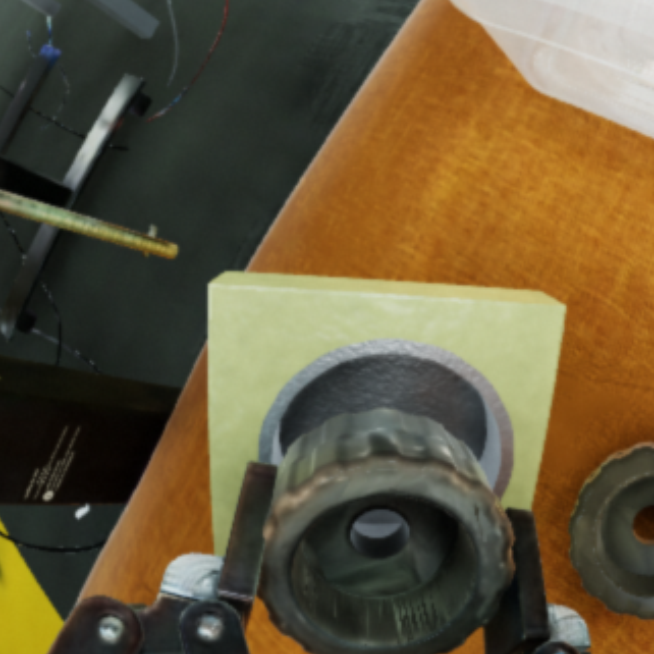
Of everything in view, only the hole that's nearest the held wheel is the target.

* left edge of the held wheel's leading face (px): (265, 524)
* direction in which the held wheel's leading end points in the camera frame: [-0.03, -0.16, 0.99]
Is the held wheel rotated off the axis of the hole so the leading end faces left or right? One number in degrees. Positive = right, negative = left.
-1.5
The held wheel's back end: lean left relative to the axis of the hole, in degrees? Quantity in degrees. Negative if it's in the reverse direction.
-1.5
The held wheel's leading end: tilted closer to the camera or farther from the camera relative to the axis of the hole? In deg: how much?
farther, 3.7 degrees
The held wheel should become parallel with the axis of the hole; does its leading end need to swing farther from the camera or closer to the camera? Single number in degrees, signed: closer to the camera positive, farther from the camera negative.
+3.7
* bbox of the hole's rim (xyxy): [271, 353, 500, 557]
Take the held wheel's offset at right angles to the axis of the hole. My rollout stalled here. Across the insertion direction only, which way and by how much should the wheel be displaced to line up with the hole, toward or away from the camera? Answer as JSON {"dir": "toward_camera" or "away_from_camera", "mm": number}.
{"dir": "toward_camera", "mm": 8.7}
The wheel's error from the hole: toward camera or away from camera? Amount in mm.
Away from camera, 8.7 mm.
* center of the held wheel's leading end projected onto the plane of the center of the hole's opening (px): (375, 492)
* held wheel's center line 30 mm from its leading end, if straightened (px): (382, 584)
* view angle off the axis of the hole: 27.4 degrees
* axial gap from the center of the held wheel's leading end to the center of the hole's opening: 11.6 mm
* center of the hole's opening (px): (387, 464)
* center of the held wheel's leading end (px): (377, 514)
